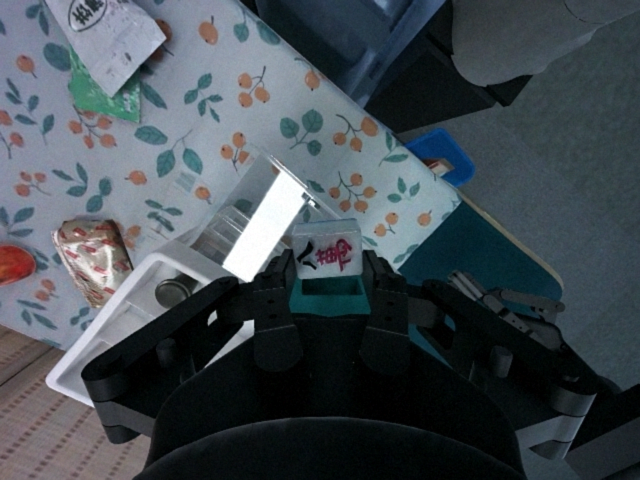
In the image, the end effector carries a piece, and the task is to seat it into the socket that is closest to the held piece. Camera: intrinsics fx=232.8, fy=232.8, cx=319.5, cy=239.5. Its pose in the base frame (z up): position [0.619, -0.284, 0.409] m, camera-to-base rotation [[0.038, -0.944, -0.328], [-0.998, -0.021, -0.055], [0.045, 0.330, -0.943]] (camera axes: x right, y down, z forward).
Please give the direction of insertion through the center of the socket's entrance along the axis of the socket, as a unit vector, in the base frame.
[-1.00, -0.01, 0.00]
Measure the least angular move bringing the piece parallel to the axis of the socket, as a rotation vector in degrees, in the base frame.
[0, 4, -8]
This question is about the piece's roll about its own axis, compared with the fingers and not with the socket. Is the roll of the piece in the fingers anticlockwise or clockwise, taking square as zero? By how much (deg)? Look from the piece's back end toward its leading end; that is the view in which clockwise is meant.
0 deg
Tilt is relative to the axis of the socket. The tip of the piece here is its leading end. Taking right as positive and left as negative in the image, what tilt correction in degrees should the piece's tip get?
-8°
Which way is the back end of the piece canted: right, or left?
It's canted left.
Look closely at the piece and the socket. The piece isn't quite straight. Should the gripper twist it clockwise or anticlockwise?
anticlockwise
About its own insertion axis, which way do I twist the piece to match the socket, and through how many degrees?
Counterclockwise, through 4 degrees.
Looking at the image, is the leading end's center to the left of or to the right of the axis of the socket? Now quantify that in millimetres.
Left, 1 mm
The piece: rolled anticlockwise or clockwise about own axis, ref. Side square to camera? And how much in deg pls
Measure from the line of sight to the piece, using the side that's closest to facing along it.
Clockwise, 3 deg
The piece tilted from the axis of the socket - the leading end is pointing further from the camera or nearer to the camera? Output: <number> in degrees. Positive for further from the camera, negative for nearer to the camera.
5
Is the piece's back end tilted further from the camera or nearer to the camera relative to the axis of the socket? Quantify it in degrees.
Nearer, 5 deg
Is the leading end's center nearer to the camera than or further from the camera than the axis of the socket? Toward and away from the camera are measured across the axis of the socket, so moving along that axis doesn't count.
Nearer
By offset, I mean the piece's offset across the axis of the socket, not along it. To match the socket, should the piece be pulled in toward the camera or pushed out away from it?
Pushed out
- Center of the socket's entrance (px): (331, 286)
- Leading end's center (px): (330, 269)
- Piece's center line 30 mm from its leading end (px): (325, 230)
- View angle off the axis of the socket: 60 deg
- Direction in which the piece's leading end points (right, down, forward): [0.11, 0.91, 0.40]
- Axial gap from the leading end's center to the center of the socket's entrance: 26 mm
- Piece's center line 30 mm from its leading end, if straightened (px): (332, 228)
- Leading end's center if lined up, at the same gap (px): (332, 257)
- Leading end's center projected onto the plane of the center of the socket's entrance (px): (328, 301)
